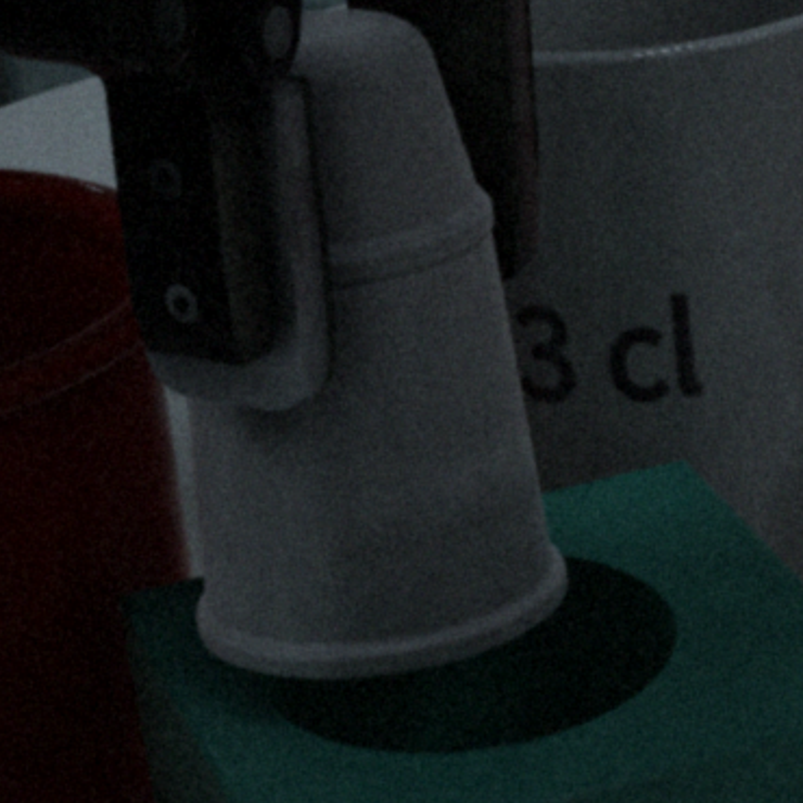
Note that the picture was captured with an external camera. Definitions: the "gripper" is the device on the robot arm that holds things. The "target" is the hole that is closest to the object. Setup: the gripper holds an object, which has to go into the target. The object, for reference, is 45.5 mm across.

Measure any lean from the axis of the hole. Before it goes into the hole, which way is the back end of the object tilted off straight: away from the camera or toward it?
The back end is tilted 6° away from the camera.
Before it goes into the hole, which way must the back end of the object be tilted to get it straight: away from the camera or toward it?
The back end must be tilted 6° toward the camera.
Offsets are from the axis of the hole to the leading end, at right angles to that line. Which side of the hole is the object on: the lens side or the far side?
the far side
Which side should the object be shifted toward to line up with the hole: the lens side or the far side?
the lens side
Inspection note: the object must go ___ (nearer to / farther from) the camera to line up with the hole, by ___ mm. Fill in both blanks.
Nearer to, 5.6 mm
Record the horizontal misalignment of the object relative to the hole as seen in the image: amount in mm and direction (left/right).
9.6 mm left
